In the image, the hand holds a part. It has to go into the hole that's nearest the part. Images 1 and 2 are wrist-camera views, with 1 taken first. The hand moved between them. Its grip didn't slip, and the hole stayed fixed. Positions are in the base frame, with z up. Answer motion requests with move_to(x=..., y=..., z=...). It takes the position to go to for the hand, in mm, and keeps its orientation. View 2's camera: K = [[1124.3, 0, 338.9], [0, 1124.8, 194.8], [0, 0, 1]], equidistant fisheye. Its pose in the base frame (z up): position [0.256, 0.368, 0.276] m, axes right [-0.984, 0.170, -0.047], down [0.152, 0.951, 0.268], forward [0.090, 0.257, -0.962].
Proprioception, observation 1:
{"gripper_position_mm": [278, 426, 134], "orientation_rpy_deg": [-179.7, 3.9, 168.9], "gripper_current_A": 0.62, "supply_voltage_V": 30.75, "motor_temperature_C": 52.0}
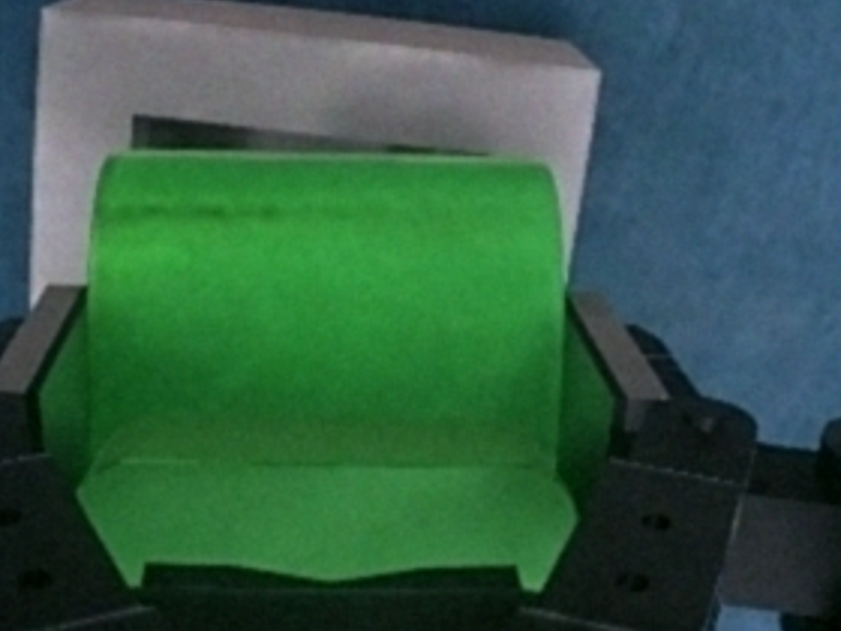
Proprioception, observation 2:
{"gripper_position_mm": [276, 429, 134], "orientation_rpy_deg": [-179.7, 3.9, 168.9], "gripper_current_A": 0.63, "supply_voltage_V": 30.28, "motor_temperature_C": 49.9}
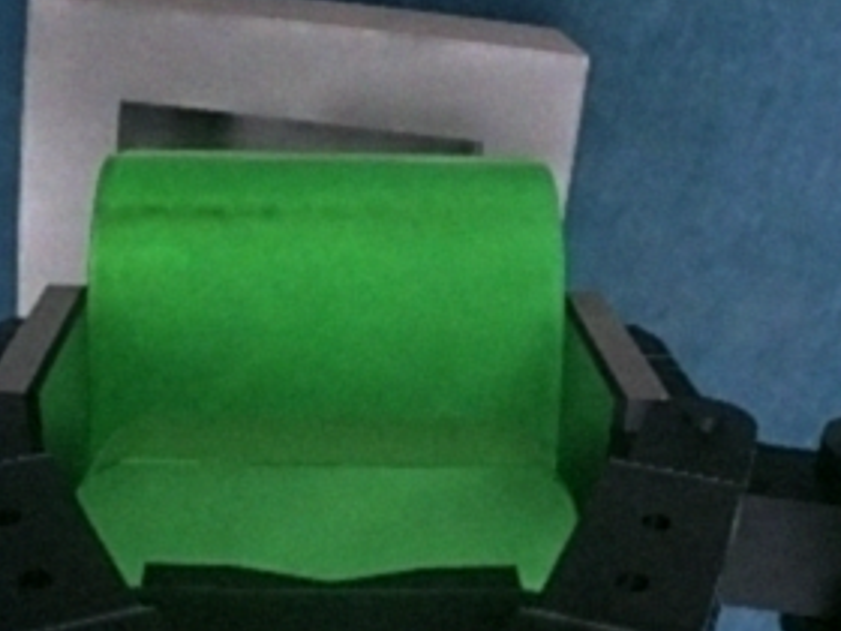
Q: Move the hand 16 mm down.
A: move_to(x=276, y=429, z=118)
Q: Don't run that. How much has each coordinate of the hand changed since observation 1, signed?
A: [-2, 3, 0]
